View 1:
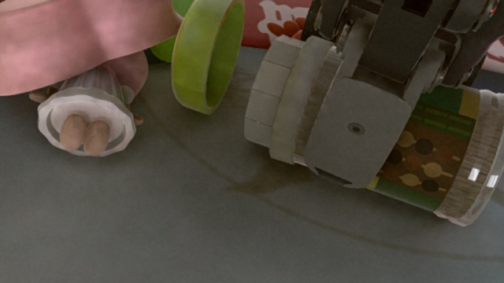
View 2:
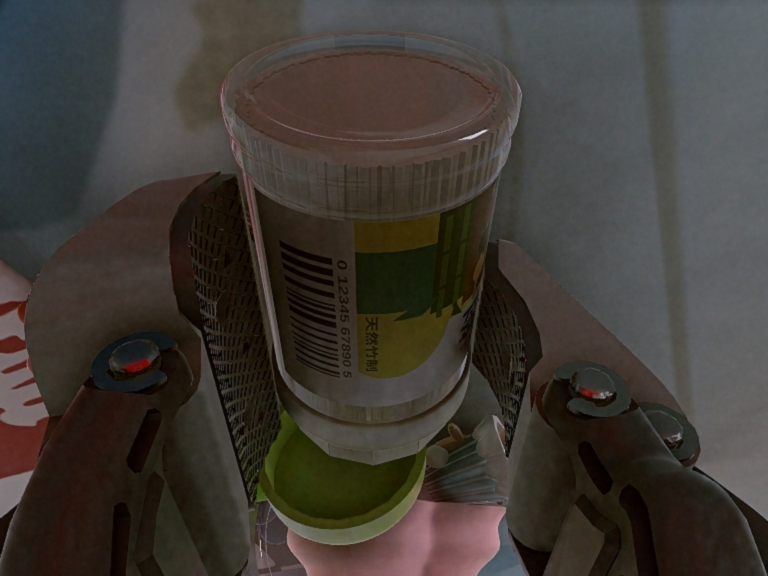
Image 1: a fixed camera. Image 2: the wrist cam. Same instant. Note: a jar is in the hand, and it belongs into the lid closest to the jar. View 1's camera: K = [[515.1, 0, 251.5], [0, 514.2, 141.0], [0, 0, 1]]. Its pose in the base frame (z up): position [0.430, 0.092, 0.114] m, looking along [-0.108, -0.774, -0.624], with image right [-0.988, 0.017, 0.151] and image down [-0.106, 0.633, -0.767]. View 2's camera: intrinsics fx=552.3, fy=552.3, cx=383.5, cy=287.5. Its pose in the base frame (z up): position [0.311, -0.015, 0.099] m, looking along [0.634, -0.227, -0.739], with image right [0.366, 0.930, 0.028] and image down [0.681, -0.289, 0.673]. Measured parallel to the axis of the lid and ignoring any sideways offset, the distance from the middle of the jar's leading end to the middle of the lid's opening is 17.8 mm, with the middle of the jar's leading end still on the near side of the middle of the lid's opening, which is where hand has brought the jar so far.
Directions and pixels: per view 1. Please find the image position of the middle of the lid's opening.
(225, 56)

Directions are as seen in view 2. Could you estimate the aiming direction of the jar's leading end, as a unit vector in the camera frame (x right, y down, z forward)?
[-0.01, 0.73, 0.68]

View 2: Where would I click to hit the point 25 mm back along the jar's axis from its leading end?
(371, 317)

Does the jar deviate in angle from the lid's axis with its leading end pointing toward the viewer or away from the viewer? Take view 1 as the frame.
away

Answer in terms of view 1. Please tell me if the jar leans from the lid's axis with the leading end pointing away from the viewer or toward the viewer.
away

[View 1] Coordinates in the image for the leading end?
(265, 88)

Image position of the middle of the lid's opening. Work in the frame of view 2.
(340, 444)

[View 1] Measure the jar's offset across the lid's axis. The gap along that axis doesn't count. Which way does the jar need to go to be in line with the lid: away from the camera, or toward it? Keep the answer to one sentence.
It needs to go away from the camera.

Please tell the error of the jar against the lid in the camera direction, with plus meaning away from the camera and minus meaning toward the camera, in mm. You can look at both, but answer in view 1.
-6.8 mm

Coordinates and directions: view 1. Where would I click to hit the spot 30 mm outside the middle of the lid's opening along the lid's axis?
(306, 80)

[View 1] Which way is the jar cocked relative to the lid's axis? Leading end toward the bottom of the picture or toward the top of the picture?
up

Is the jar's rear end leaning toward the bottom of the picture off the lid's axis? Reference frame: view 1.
yes

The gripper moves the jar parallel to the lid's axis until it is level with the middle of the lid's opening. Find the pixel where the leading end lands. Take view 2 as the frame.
(377, 434)

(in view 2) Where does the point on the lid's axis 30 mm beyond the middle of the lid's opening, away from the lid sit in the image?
(323, 368)

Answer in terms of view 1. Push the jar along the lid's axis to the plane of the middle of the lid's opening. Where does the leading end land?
(215, 74)

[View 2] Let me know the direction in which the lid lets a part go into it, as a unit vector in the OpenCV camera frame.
[0.07, 0.74, 0.67]

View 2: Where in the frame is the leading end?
(371, 392)

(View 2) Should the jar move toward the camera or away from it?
toward

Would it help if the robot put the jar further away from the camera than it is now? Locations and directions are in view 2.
No
